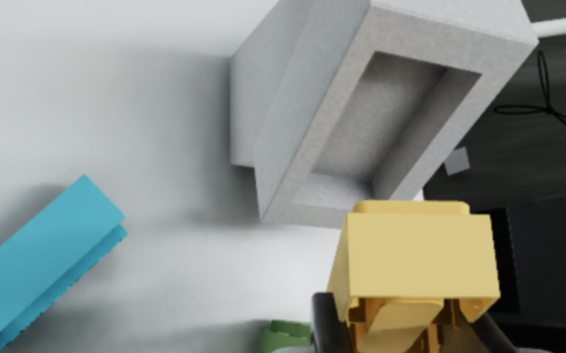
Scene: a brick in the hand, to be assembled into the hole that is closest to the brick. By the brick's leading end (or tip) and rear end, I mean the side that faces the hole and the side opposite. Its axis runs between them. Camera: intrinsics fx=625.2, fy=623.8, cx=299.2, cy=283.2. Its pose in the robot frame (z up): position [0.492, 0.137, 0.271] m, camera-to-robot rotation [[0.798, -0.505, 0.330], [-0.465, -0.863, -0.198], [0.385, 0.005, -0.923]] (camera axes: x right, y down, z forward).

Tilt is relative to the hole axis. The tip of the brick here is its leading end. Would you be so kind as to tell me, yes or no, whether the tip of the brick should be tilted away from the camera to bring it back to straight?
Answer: Yes
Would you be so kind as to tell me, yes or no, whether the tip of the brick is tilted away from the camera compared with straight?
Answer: No
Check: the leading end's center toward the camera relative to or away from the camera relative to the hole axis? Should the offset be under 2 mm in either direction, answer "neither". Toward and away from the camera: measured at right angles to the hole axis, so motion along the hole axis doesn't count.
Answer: toward
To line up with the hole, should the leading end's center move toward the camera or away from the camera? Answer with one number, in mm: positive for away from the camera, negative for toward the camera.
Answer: 3
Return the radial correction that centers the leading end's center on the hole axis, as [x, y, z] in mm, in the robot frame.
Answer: [3.2, -2.5, -0.3]
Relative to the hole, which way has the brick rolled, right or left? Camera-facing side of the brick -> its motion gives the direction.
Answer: left
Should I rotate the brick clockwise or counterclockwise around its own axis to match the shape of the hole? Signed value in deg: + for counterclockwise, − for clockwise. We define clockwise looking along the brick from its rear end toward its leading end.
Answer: -17.5
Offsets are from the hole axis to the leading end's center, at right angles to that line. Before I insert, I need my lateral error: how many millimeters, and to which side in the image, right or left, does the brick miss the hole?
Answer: 3 mm, left
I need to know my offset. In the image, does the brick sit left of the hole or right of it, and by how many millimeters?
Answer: Left of it, 3 mm
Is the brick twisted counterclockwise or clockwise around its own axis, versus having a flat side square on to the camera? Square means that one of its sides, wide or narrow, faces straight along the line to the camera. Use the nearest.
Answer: clockwise
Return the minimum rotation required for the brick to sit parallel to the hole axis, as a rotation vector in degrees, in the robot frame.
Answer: [-7, 7, 2]
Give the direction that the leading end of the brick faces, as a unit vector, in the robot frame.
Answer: [0.58, 0.74, -0.33]
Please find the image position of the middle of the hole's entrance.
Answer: [376, 145]
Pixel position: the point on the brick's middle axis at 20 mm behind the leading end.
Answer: [394, 323]
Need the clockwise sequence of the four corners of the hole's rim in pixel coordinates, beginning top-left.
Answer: [375, 50], [482, 73], [378, 213], [291, 203]
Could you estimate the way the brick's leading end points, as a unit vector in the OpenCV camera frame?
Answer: [-0.01, -0.94, 0.35]
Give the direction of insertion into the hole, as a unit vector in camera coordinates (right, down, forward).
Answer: [-0.12, -0.87, 0.48]
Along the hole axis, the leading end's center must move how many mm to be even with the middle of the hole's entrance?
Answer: 39 mm
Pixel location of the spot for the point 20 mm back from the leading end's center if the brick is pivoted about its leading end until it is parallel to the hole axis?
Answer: [405, 319]
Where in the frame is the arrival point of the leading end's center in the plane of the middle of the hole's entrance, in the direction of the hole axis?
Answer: [365, 142]
